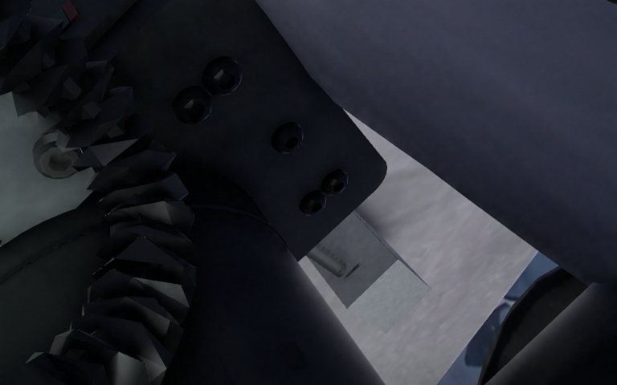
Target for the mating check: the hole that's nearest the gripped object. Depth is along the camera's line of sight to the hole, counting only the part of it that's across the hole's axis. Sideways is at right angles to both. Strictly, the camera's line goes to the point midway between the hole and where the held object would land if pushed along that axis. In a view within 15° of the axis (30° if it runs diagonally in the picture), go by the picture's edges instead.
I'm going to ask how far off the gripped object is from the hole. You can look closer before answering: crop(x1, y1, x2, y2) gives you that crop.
crop(310, 230, 410, 330)
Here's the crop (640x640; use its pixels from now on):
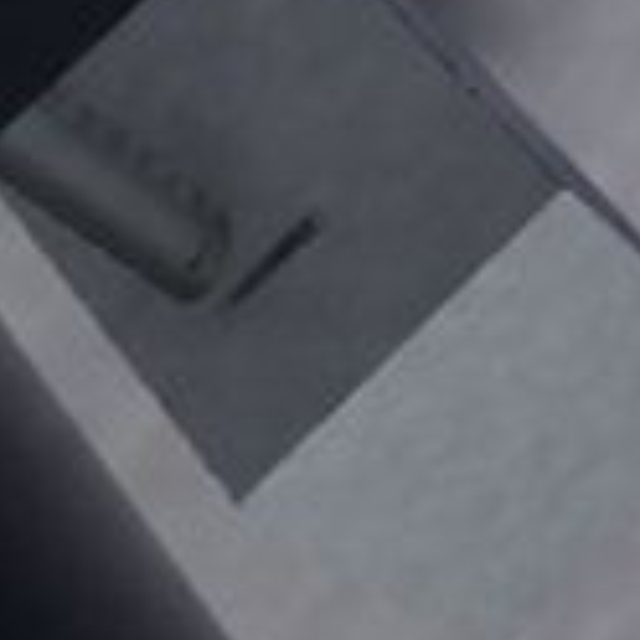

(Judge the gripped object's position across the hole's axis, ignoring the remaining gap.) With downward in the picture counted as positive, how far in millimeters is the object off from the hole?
+3.5 mm

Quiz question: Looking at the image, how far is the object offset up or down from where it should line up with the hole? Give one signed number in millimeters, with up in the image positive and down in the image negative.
-3.5 mm

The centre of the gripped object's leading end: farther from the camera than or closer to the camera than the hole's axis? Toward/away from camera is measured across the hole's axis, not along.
farther

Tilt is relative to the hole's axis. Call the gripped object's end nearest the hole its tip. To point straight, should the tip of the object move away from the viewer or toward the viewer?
toward

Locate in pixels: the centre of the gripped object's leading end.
[219, 268]

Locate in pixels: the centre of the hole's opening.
[270, 261]

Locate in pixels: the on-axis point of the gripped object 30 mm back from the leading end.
[90, 177]

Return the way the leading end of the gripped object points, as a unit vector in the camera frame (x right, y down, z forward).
[0.45, 0.40, 0.80]

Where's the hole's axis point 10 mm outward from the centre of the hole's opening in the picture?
[223, 226]

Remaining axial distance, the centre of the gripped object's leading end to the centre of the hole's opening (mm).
2.5 mm

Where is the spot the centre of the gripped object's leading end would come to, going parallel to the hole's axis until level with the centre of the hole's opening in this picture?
[231, 277]

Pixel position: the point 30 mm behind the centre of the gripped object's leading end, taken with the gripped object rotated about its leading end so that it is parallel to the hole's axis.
[68, 158]

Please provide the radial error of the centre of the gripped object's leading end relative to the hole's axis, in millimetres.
4.4 mm
